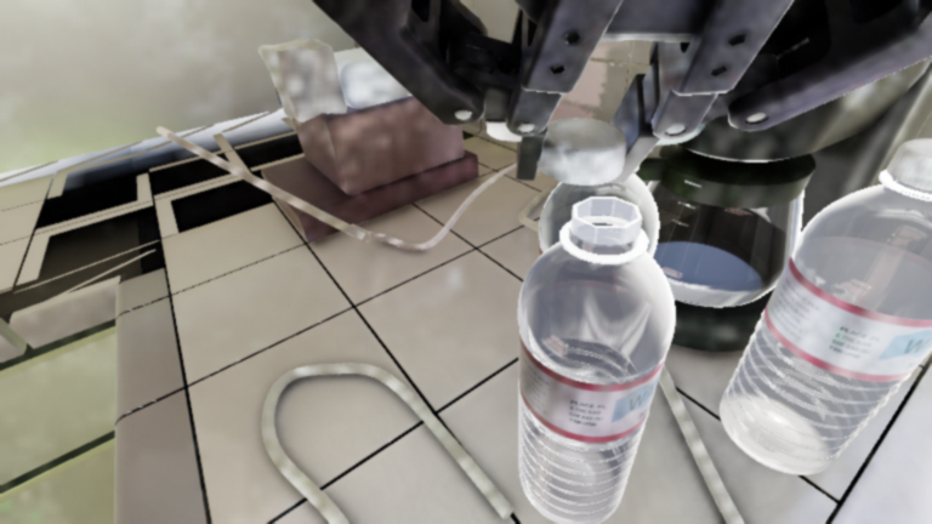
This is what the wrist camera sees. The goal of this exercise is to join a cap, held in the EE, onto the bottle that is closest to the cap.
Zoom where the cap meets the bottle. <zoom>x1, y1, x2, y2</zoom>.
<zoom>440, 70, 680, 310</zoom>
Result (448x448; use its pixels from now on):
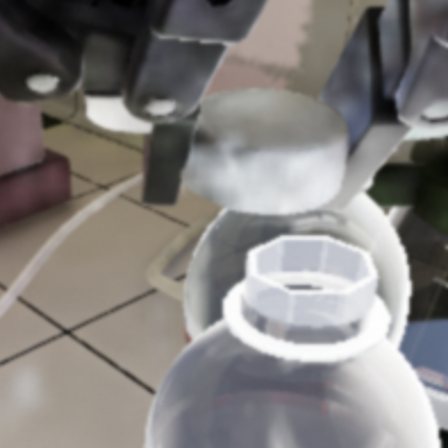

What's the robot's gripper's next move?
Swing the cap's top 5.5° to the left and 4.1° away from the viewer, pivoting on its lower end. Shift the cap 11.5 mm to the right and 5.4 mm toward the viewer. Then push it straight on.

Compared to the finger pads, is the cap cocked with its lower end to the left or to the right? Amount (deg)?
left, 0.1°
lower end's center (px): (257, 174)
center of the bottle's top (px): (310, 263)
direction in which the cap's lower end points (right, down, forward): [0.01, 0.75, 0.67]
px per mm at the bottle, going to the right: 5.5
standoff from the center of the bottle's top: 15.2 mm
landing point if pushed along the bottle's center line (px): (251, 245)
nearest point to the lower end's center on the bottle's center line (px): (321, 189)
